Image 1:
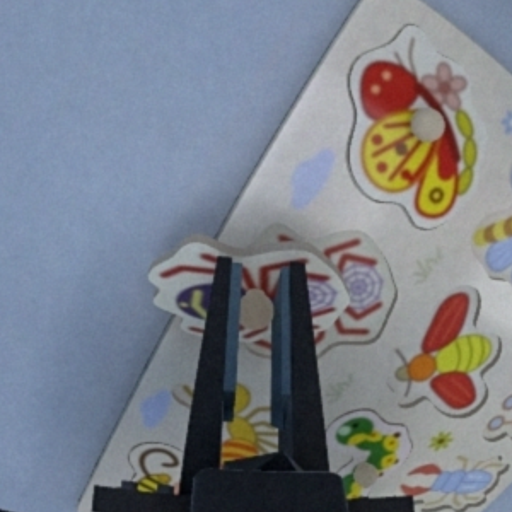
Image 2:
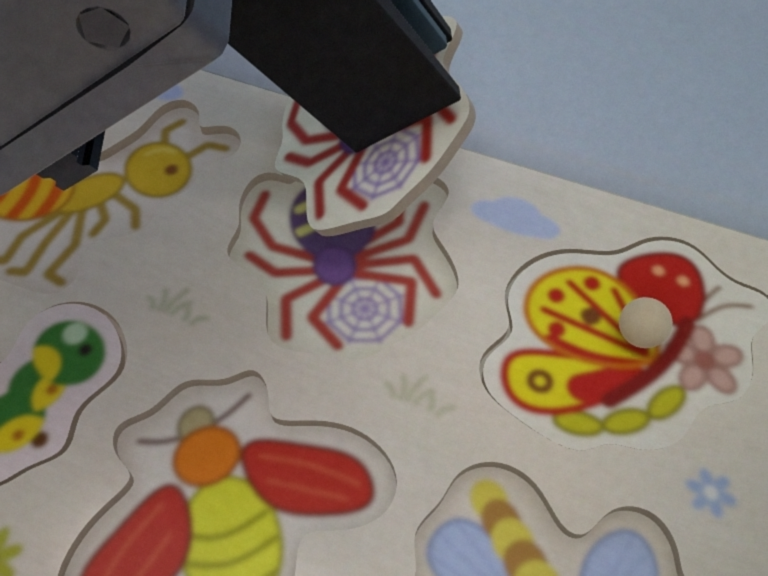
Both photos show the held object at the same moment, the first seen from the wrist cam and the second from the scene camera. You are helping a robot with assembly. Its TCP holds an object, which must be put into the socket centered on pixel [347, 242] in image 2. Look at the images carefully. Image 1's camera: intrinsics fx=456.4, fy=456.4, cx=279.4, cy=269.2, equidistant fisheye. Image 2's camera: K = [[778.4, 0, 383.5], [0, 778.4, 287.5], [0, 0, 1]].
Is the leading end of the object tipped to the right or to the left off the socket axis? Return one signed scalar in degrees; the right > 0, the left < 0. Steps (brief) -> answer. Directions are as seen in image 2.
Leading end at (374, 122)
10 mm back along its center line: (352, 99)
If it were straight, that would be at (373, 94)
The difference has a component of 21.1 px to the left
At about 3.93 px/mm, that's 21.1 / 3.93 = 5.4 mm
Its tail end leans asin(5.4 / 10) = 33° that way, so its leading end points to the right
Answer: +33

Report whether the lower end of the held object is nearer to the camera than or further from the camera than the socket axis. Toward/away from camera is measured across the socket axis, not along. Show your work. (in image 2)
Image 2: leading end at (374, 122), socket at (347, 242)
Image 1: leading end at (248, 291), socket at (312, 296)
Let g be the gap along the axis, d the offset away from image 2's camera, and s the offset to the right in image 2
s ≈ 8.1 mm
In image 2 it looks 31.2 mm out along the axis: 0.58 g + 0.81 d - 0.03 s = 31.2
In image 1 it looks -8.5 mm out along the axis: 0.44 g - 0.38 d - 0.82 s = -8.5
Solving: g = 18.1 mm, d = 25.9 mm
Answer: further

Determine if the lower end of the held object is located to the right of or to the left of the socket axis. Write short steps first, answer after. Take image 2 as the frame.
Leading end at (374, 122), socket at (347, 242)
Gap along the axis ≈ 18.0 mm
Pushed straight in, it lands at (374, 167)
Its miss has a component of 29.4 px to the right
Scale that way ≈ 3.64 px/mm
Offset = 29.4 / 3.64 = 8.1 mm
Answer: right

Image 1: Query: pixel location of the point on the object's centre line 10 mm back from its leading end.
(247, 317)

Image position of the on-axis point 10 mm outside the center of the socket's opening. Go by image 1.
(316, 308)

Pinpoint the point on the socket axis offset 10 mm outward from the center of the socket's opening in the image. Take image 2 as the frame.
(346, 219)

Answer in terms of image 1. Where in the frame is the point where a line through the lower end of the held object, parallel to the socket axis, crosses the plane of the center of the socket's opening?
(248, 272)
